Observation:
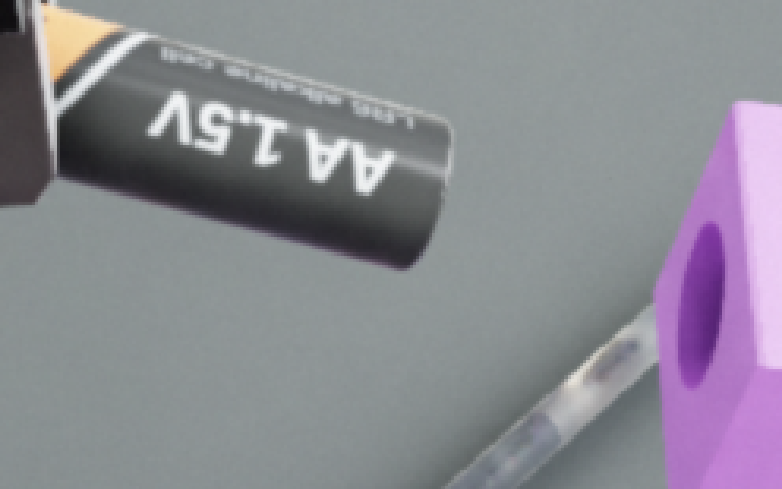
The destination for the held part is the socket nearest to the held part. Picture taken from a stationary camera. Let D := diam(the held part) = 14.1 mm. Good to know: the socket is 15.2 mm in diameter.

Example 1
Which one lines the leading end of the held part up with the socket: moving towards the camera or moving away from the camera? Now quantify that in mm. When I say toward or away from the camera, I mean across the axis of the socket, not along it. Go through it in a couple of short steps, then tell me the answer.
Leading end at (428, 196), socket at (700, 305)
Gap along the axis ≈ 25.5 mm
Pushed straight in, it lands at (707, 232)
Its miss has a component of 2.6 px away from the camera
Scale that way ≈ 2.82 px/mm
Offset = 2.6 / 2.82 = 0.9 mm
Final answer: 0.9 mm towards

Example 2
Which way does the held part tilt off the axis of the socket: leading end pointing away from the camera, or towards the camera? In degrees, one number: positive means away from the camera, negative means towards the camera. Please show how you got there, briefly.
If it were straight, the held part would be seen about 80° from end-on
It's seen about 74° from end-on
Its rear end leans 80 - 74 = 6° towards the camera, so its leading end points away from the camera
Final answer: 6

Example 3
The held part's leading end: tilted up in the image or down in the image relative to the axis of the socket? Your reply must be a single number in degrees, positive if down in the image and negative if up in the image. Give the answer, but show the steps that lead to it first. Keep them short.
Leading end at (428, 196)
30 mm back along its center line: (105, 106)
If it were straight, that would be at (91, 153)
The difference has a component of 47.2 px up in the image
At about 11.55 px/mm, that's 47.2 / 11.55 = 4.1 mm
Its rear end leans asin(4.1 / 30) = 8° that way, so its leading end points down in the image
Final answer: 8
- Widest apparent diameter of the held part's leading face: 160 px
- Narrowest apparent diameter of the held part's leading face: 43 px
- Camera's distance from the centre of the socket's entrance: 32.2 cm
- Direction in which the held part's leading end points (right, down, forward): [0.94, 0.26, 0.24]
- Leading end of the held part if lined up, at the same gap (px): (421, 270)
